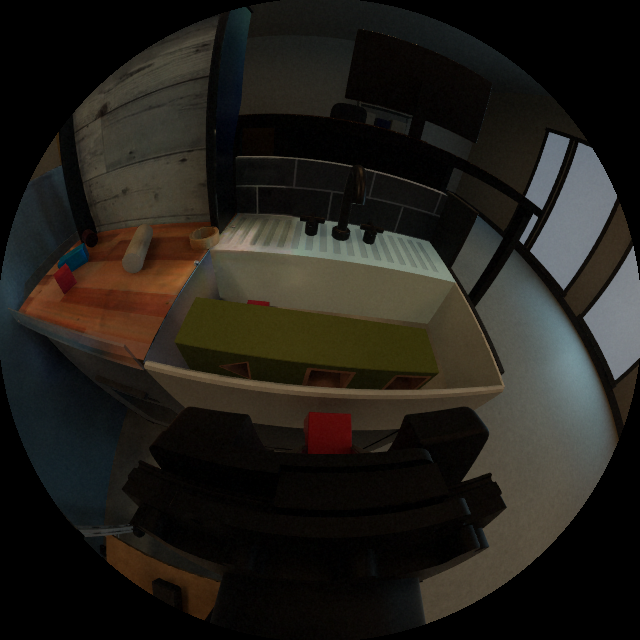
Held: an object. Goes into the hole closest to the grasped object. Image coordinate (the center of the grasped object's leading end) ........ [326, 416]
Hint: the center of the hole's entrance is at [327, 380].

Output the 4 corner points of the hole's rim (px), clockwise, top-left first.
[310, 370], [351, 373], [340, 389], [305, 386]
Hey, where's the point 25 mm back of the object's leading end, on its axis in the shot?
[325, 450]
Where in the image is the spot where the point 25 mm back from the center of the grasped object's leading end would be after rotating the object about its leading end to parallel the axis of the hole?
[326, 450]
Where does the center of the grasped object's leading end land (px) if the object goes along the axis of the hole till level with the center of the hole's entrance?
[326, 376]
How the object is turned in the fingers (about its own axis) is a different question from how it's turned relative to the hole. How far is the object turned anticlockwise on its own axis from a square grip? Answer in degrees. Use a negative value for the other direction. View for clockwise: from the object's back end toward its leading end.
-13
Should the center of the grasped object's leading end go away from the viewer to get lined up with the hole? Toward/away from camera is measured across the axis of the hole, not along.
yes
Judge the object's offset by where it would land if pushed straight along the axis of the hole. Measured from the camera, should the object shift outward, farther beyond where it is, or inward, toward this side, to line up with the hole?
Outward
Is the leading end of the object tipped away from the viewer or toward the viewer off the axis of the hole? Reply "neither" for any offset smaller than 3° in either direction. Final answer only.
toward
